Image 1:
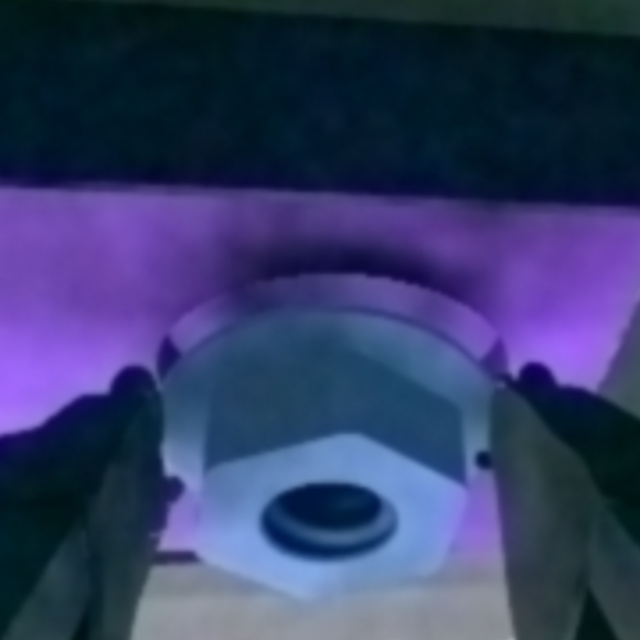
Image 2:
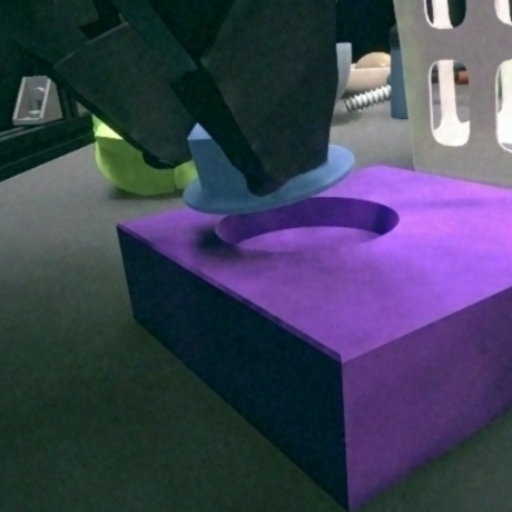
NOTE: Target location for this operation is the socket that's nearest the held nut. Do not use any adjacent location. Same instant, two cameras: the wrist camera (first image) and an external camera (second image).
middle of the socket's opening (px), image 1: (334, 377)
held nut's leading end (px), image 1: (329, 420)
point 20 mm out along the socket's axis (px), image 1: (333, 545)
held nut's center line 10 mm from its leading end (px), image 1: (329, 502)
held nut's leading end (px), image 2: (270, 180)
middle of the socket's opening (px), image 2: (307, 220)
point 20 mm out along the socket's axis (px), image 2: (301, 124)
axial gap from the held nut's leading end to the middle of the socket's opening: 10.5 mm
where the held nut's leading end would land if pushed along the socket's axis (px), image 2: (274, 231)
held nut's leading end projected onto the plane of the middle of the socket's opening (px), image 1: (330, 333)
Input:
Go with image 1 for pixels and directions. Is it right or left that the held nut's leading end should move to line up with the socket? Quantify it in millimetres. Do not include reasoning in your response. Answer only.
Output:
right, 0.6 mm
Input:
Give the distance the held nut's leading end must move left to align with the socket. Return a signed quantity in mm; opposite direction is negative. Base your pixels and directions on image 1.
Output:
-0.6
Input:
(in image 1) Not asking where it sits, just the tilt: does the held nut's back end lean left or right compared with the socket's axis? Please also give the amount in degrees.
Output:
right, 0.4°
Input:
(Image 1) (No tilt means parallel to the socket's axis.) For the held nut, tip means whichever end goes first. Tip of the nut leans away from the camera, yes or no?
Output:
Yes
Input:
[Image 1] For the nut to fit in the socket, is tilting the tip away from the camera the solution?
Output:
No
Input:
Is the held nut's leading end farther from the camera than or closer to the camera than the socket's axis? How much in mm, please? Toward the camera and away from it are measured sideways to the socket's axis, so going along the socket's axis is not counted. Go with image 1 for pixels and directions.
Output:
closer, 8.9 mm
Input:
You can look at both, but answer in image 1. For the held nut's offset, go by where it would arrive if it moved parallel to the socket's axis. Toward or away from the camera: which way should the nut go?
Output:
Away from the camera
